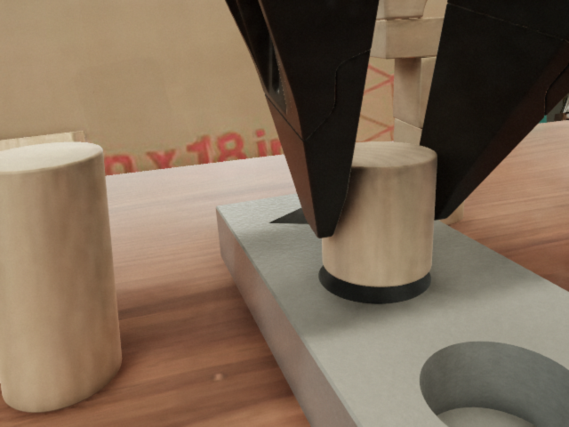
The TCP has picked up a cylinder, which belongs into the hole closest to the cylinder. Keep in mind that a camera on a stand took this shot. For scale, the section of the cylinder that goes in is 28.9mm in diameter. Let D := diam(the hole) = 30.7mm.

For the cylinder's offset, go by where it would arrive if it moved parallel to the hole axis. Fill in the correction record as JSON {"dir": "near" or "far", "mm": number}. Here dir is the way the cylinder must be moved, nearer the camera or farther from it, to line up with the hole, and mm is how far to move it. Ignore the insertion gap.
{"dir": "far", "mm": 2.5}
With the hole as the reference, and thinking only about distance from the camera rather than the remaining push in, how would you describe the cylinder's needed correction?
Further from the camera
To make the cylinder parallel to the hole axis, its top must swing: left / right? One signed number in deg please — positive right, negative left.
0
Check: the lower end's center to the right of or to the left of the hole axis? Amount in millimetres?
0.6 mm right
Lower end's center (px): [375, 262]
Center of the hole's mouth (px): [373, 274]
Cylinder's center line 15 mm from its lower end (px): [377, 209]
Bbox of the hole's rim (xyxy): [318, 251, 431, 303]
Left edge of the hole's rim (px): [318, 272]
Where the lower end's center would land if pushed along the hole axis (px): [375, 279]
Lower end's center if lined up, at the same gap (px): [373, 258]
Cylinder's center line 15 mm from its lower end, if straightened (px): [376, 210]
